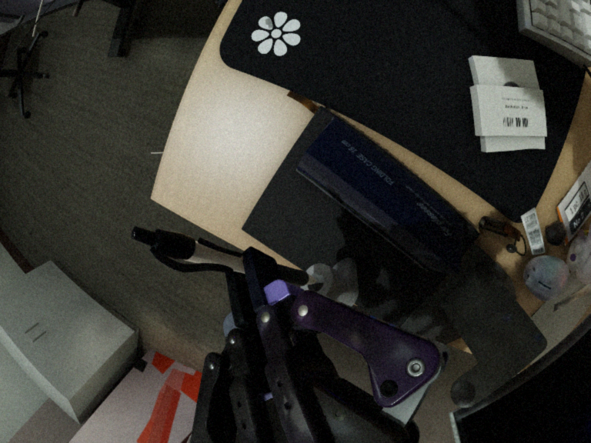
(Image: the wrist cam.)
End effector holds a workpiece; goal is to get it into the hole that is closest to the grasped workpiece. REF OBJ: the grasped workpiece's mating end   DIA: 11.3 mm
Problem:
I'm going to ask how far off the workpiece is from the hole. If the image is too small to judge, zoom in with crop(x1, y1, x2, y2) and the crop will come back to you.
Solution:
crop(270, 230, 370, 330)
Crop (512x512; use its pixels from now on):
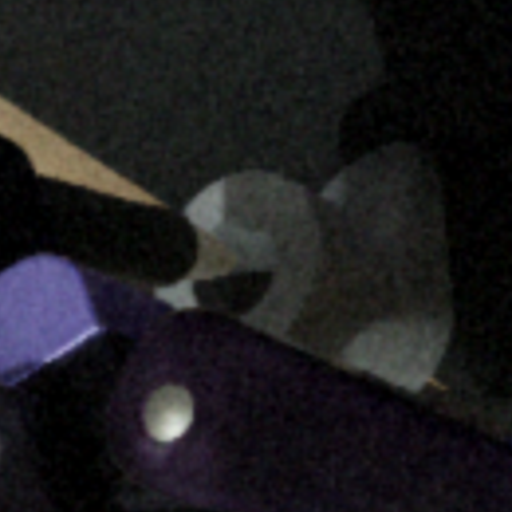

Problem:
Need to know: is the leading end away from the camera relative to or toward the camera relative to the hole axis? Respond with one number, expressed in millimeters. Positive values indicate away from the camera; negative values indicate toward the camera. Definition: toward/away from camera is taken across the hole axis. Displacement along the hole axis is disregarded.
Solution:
0

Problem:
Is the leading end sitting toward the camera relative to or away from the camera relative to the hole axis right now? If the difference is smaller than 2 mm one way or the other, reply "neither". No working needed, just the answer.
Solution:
neither

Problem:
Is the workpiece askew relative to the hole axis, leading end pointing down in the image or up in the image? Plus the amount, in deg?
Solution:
up, 5°

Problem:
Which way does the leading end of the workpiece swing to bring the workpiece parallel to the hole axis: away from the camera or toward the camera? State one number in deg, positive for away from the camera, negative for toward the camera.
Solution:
-14

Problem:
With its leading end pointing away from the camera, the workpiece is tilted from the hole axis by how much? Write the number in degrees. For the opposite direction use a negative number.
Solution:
14

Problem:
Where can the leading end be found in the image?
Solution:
(226, 261)

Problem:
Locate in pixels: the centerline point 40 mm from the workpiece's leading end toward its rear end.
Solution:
(73, 226)

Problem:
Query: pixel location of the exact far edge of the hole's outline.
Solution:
(197, 251)

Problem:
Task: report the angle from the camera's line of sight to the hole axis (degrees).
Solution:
43°

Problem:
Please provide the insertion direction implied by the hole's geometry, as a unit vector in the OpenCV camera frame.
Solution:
[0.67, 0.42, 0.61]

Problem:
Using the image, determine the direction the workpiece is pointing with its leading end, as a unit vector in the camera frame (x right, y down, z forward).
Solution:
[0.54, 0.29, 0.79]

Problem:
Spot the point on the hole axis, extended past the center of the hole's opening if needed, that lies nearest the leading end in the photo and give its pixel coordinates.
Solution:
(223, 263)

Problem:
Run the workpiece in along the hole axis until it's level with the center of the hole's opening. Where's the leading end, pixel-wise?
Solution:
(235, 265)
